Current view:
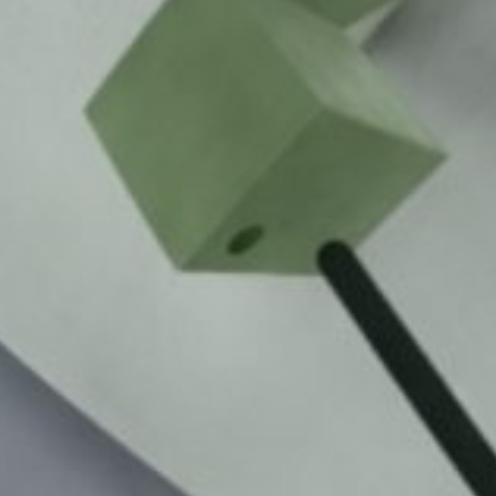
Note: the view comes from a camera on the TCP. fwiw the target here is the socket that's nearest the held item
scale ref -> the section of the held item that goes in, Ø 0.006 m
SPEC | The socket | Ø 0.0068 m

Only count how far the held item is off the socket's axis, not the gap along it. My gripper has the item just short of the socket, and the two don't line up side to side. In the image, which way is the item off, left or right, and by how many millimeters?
Right, 9.7 mm

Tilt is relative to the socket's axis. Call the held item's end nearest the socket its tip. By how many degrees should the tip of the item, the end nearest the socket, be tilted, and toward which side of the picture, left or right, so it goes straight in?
2° to the left

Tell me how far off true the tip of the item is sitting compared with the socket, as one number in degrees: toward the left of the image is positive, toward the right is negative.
-2°

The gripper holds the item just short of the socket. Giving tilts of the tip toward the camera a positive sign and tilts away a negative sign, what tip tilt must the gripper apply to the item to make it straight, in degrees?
+3°
